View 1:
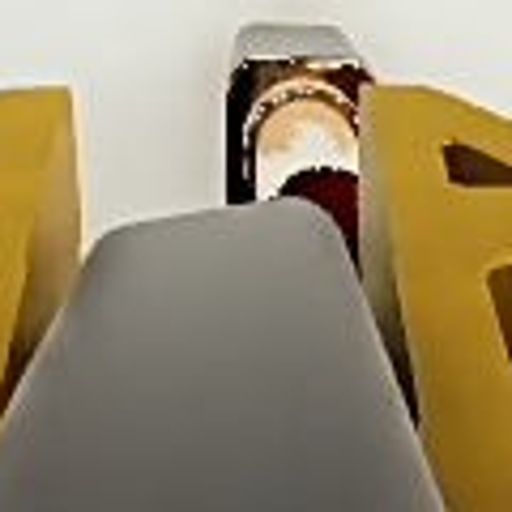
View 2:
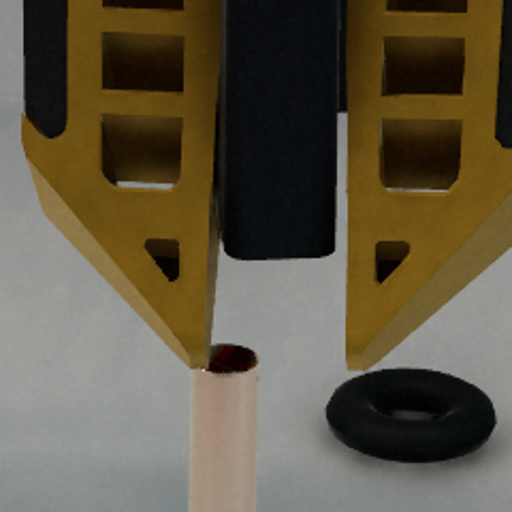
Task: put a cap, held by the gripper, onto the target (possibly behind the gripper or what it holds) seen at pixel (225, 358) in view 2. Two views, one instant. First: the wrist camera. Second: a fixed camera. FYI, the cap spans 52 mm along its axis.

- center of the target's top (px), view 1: x=326, y=240
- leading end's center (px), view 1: x=226, y=363
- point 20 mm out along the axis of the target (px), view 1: x=346, y=328
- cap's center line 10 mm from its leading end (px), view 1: x=224, y=423
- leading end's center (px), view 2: x=276, y=234
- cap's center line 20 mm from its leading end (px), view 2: x=278, y=97
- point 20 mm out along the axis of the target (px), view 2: x=228, y=223
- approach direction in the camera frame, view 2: [-0.01, 0.89, 0.46]
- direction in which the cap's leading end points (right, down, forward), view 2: [0.00, 0.87, 0.48]
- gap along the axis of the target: 17.6 mm
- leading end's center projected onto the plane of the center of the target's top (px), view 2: x=273, y=353
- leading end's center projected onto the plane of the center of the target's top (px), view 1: x=231, y=279
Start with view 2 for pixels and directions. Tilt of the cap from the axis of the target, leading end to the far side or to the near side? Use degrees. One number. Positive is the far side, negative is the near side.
2
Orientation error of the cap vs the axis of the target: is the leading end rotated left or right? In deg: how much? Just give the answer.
1 deg right
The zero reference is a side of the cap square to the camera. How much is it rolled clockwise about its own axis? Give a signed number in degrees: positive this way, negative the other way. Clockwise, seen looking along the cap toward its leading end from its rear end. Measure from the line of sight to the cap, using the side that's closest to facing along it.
-6
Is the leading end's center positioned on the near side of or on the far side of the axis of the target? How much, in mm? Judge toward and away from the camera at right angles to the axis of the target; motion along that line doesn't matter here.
2.0 mm to the far side
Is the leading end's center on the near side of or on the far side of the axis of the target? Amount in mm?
2.0 mm to the far side
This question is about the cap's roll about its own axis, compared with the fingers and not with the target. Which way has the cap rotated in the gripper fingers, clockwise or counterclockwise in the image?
Counterclockwise
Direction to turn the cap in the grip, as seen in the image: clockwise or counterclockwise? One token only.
clockwise
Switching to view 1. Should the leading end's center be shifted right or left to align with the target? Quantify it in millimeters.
6.3 mm right
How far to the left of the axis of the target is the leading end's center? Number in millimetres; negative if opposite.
6.3
